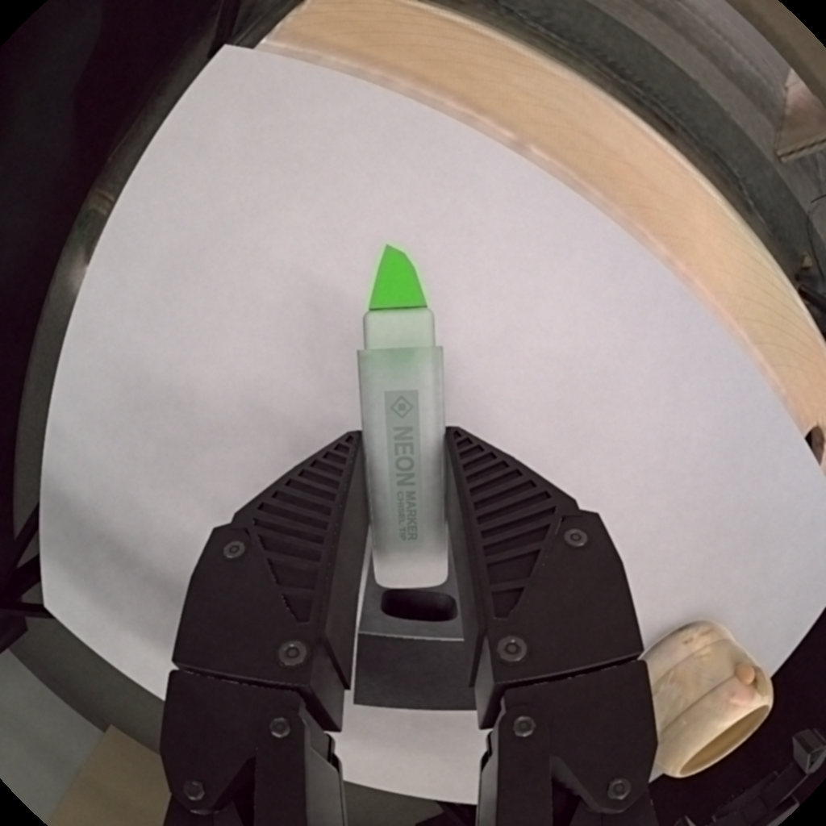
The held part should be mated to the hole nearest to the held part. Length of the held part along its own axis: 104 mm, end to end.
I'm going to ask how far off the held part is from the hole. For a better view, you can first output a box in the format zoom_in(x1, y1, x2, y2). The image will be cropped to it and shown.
zoom_in(270, 270, 710, 710)
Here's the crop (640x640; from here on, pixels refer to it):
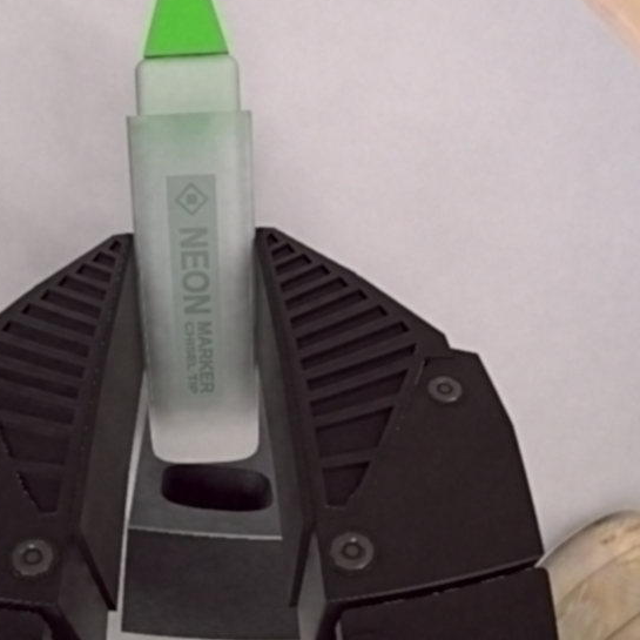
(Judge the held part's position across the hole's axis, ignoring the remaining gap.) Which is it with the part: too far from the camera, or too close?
Too far from the camera, 5.3 mm.
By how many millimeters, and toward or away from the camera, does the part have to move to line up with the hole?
5.3 mm toward the camera.
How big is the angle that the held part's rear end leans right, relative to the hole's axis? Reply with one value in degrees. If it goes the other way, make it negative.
-9
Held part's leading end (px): [205, 448]
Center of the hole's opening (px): [217, 487]
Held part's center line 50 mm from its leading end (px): [194, 238]
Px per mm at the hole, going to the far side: 2.7
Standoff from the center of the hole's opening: 6.8 mm
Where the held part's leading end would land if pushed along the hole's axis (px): [202, 470]
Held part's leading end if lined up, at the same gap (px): [221, 464]
